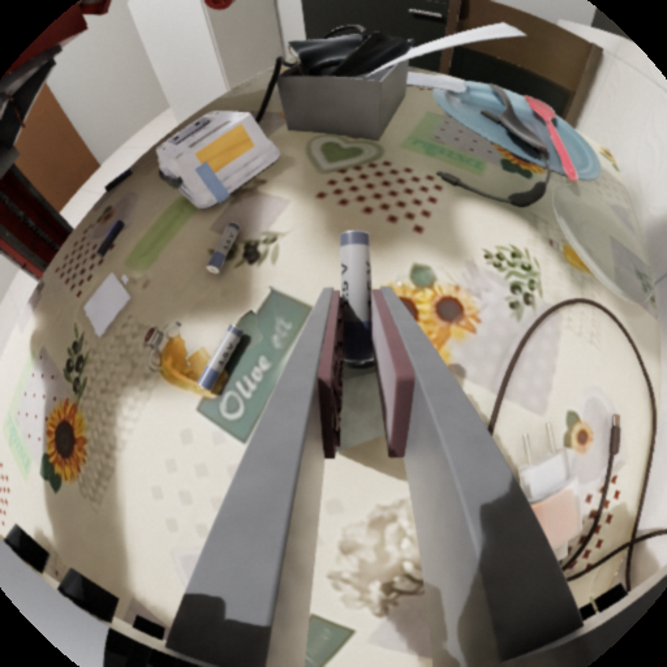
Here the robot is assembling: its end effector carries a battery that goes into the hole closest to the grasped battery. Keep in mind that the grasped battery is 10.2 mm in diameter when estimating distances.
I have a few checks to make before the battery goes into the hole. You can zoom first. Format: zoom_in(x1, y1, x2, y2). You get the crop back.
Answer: zoom_in(280, 220, 440, 380)
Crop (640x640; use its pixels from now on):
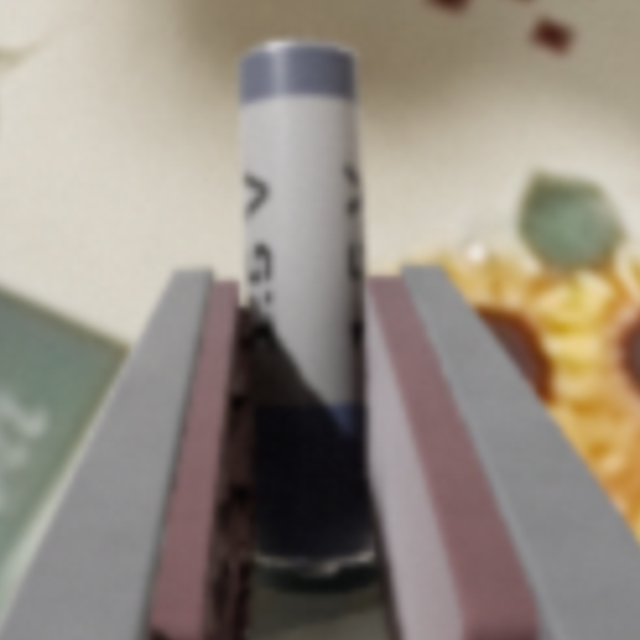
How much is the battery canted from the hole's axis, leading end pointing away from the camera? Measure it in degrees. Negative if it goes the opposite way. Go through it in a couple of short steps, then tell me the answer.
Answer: If it were straight, the battery would be seen about 73° from end-on
It's seen about 81° from end-on
Its rear end leans 81 - 73 = 8° further from the camera, so its leading end points nearer to the camera
=> -8
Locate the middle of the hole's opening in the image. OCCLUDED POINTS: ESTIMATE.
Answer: (317, 574)
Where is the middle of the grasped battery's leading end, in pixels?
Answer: (314, 572)
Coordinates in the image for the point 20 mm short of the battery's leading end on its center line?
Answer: (308, 334)
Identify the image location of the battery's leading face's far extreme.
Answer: (314, 563)
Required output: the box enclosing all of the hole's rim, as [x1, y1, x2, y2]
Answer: [253, 556, 381, 594]
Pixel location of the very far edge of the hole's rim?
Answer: (316, 556)
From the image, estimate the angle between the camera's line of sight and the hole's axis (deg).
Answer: 73
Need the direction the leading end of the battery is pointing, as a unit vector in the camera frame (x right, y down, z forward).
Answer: [0.03, 1.00, 0.05]
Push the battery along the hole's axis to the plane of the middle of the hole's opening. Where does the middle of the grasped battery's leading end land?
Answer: (314, 586)
